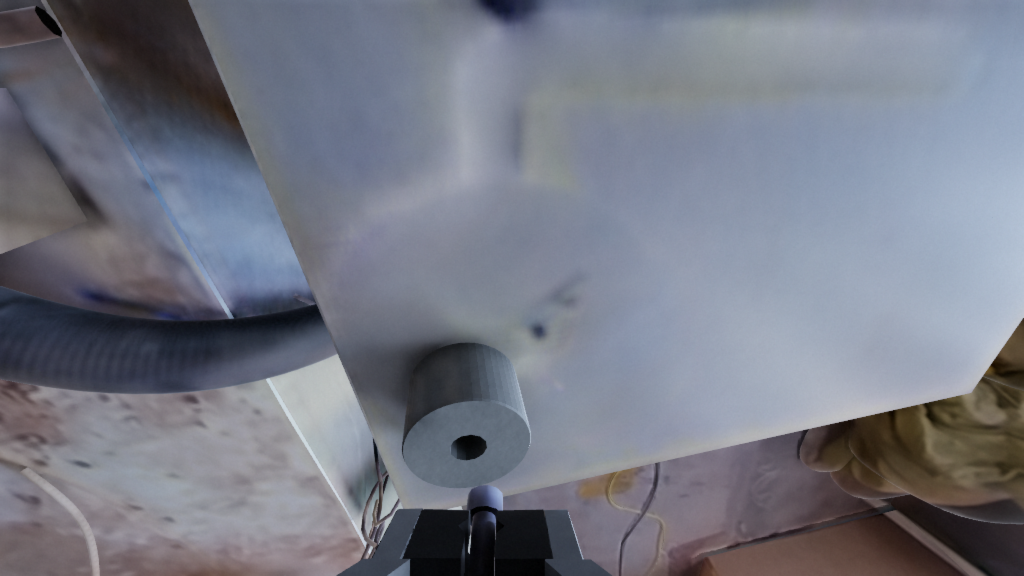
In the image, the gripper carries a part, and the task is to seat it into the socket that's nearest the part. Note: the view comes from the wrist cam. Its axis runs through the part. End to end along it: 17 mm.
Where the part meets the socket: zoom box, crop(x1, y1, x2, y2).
crop(340, 326, 590, 576)
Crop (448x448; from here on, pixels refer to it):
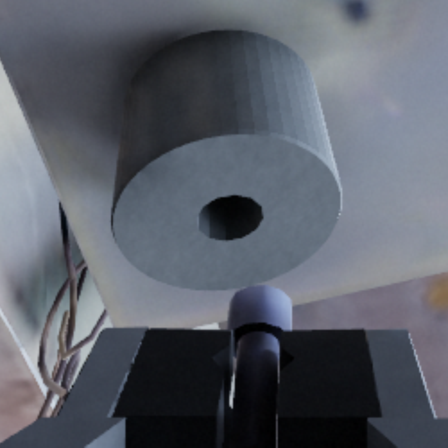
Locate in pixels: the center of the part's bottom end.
x=260, y=306
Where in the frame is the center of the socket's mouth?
x=230, y=218
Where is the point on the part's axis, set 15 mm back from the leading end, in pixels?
x=252, y=438
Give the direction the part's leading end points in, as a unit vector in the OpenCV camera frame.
[-0.01, -0.43, 0.90]
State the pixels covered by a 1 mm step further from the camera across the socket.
4.6
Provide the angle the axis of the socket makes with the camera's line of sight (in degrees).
51°
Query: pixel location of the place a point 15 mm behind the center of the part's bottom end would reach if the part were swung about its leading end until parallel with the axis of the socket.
x=274, y=440
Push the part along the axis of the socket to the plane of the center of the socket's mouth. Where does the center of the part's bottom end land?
x=250, y=205
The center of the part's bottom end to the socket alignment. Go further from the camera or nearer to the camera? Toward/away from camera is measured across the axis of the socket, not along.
Further
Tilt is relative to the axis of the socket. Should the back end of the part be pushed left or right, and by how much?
Right, 9°
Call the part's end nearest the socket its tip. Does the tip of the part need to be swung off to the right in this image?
No.
